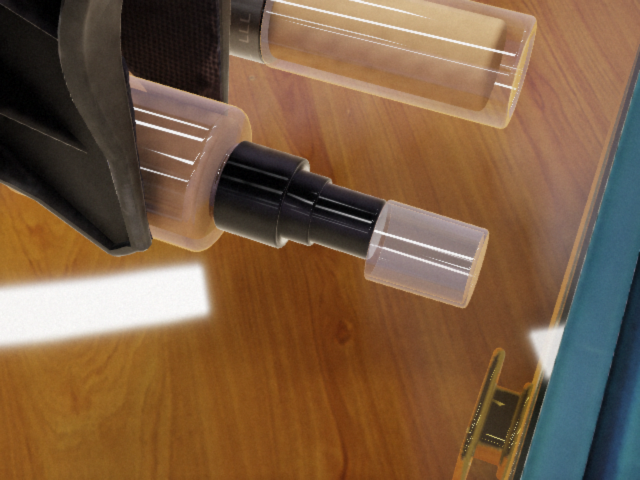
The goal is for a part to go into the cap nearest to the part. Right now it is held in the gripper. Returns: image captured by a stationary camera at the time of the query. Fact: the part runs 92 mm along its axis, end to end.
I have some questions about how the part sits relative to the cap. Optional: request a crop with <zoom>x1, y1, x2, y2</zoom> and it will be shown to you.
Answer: <zoom>150, 150, 470, 470</zoom>
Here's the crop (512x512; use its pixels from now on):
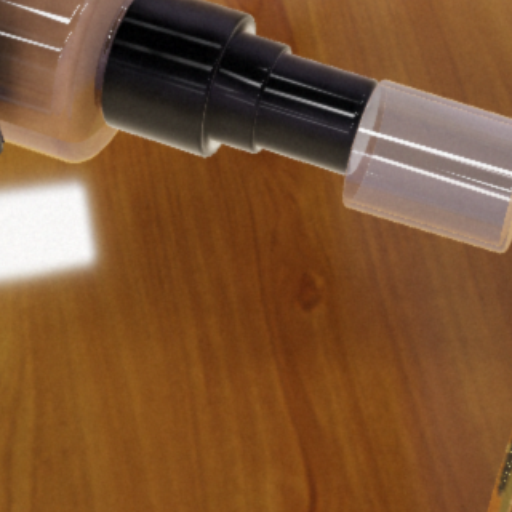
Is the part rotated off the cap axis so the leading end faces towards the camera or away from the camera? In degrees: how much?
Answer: away, 1°
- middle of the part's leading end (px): (365, 129)
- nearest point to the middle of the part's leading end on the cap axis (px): (359, 141)
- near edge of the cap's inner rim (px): (355, 140)
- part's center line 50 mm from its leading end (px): (58, 32)
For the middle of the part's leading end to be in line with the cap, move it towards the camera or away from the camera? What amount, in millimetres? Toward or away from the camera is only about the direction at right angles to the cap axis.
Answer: towards, 1.9 mm
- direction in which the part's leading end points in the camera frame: [0.93, 0.30, -0.21]
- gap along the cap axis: 0.9 mm
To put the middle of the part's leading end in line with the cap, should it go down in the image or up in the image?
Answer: down
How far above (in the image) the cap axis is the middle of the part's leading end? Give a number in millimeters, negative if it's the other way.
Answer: 2.0
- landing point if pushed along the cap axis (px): (371, 130)
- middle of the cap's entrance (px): (365, 143)
